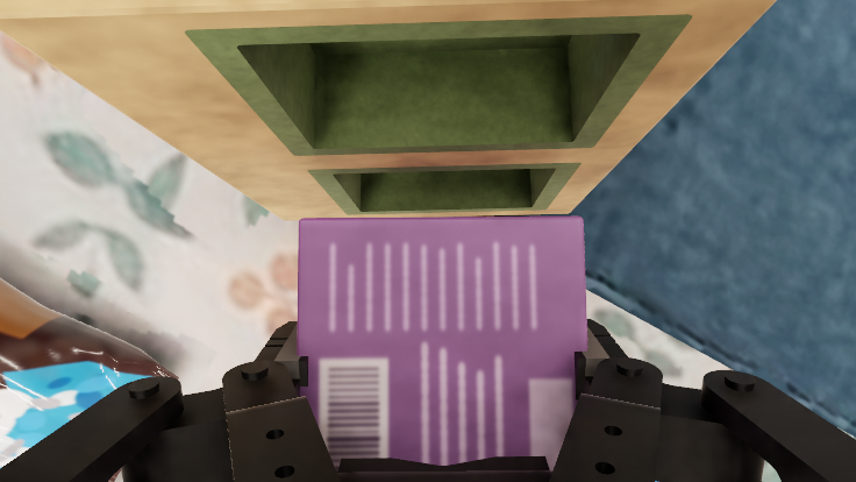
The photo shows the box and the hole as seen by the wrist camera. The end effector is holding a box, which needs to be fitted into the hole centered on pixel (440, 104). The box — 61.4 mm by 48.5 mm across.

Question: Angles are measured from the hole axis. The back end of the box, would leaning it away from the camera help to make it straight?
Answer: No
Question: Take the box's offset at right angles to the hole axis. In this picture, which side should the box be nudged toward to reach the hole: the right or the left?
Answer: It should be nudged toward the right.
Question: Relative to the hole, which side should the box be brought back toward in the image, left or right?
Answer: Right
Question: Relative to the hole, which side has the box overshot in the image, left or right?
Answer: Left
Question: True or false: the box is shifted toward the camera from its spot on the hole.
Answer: False
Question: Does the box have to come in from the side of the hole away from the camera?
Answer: Yes
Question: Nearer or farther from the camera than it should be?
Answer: farther
